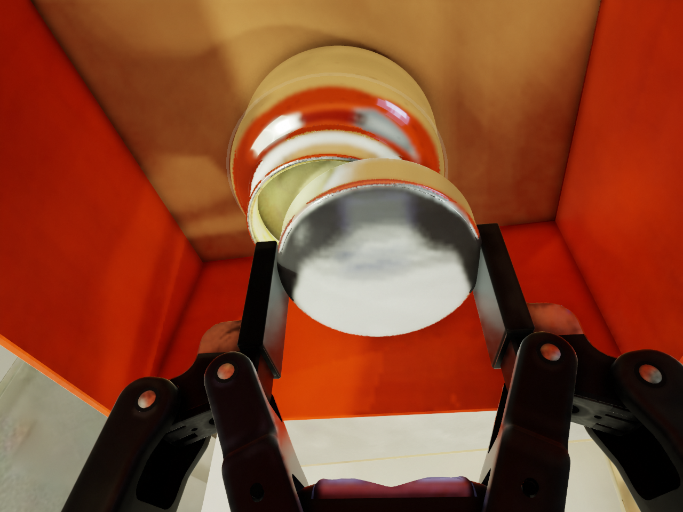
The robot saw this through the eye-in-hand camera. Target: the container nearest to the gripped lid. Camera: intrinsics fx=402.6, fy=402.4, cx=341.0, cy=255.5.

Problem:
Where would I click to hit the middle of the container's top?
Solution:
(332, 231)

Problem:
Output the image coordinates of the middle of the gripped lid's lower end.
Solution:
(377, 245)

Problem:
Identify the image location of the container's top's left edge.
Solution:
(245, 228)

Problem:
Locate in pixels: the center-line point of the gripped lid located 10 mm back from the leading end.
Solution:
(378, 264)

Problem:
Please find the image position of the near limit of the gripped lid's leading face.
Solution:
(383, 156)

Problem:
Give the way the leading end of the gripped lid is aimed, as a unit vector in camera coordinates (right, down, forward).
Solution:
[0.04, -0.63, 0.78]

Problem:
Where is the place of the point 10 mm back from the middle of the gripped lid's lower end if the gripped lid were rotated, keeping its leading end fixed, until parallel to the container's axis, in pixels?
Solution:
(377, 267)

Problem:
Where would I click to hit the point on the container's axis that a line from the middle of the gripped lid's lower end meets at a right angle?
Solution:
(331, 239)

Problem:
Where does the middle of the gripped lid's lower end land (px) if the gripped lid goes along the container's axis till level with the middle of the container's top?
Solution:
(376, 236)

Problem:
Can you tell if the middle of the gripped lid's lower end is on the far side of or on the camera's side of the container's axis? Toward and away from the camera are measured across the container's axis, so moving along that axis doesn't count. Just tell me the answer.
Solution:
Far side

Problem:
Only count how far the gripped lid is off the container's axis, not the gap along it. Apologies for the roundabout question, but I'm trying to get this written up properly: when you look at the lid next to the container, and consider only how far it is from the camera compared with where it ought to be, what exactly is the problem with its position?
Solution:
It's too far from the camera

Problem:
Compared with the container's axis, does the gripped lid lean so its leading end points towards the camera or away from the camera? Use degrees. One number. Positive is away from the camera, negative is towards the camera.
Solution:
6

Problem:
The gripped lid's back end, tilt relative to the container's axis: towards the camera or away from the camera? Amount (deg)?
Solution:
Towards, 6 degrees

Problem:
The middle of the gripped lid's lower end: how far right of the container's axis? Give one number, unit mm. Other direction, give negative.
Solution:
15

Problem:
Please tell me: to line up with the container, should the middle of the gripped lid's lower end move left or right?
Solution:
Left
